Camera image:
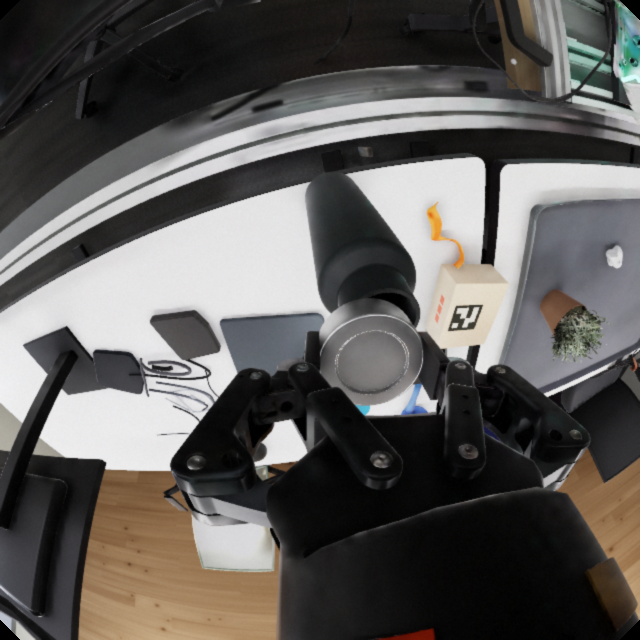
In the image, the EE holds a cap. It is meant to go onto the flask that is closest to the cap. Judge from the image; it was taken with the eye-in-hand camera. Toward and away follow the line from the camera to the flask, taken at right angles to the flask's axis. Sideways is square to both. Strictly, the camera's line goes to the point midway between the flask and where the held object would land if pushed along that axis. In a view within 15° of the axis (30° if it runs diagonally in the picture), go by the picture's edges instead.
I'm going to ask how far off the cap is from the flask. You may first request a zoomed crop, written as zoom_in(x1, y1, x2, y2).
zoom_in(270, 240, 460, 430)
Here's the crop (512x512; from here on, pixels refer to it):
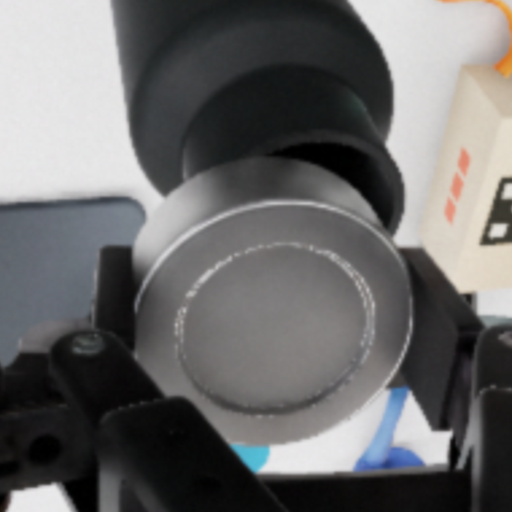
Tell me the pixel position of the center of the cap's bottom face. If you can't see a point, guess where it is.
(259, 281)
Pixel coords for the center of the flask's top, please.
(304, 221)
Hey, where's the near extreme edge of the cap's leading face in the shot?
(217, 164)
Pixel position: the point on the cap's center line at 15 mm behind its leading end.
(270, 317)
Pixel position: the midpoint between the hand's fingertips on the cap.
(259, 277)
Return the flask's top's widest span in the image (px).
215
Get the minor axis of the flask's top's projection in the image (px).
158
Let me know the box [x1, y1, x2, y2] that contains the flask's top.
[198, 131, 406, 298]
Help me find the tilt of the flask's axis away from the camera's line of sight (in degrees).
43
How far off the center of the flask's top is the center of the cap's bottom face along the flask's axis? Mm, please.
13 mm
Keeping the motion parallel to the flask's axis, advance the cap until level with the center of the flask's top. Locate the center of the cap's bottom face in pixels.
(248, 239)
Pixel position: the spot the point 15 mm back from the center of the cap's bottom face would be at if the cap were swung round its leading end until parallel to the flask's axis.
(274, 333)
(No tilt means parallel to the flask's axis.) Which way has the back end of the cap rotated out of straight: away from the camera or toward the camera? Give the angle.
Toward the camera, 16°
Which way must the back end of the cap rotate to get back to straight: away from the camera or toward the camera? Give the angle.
Away from the camera, 16°
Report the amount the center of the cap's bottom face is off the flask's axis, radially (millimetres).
13
